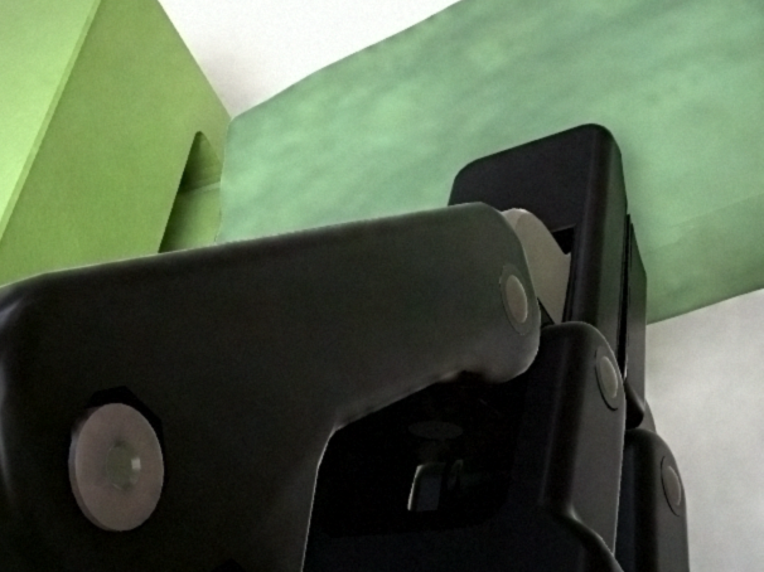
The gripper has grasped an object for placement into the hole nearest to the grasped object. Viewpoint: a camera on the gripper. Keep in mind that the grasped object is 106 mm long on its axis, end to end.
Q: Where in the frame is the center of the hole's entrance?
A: [177, 284]
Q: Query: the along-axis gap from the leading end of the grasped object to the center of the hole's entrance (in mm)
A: 8.2
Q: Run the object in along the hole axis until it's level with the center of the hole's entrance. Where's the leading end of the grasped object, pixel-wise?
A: [176, 282]
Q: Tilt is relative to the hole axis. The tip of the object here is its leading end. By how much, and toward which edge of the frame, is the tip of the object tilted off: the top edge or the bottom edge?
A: 9° toward the bottom edge
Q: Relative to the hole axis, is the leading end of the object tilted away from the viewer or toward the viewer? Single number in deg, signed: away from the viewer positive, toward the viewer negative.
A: 1
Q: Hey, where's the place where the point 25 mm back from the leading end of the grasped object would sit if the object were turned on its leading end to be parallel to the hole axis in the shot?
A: [355, 232]
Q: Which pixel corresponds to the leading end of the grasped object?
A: [218, 271]
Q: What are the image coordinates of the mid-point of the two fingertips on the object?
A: [553, 179]
